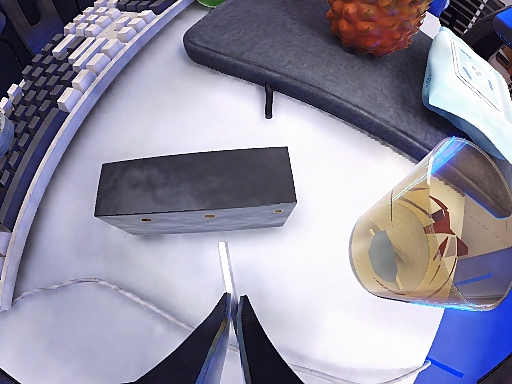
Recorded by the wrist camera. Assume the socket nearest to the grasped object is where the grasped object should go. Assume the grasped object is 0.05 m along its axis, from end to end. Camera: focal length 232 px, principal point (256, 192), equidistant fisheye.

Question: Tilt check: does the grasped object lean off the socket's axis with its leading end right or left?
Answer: left
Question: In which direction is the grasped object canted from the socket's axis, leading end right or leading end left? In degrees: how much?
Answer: left, 5°
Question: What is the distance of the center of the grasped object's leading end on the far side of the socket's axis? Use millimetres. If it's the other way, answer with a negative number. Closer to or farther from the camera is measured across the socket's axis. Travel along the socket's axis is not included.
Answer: -1.1
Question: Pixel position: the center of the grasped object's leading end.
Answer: (222, 242)
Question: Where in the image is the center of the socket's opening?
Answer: (209, 216)
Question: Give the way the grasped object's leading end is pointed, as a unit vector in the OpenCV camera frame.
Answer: [-0.19, -0.90, 0.39]
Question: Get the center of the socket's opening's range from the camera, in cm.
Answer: 12.0 cm
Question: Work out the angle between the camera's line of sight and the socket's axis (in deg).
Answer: 74°
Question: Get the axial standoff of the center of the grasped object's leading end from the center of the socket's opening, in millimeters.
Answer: 14.1 mm
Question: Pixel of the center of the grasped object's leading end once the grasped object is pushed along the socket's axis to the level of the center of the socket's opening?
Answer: (220, 215)
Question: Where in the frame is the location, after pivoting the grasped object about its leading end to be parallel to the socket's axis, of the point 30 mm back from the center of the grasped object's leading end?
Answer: (226, 303)
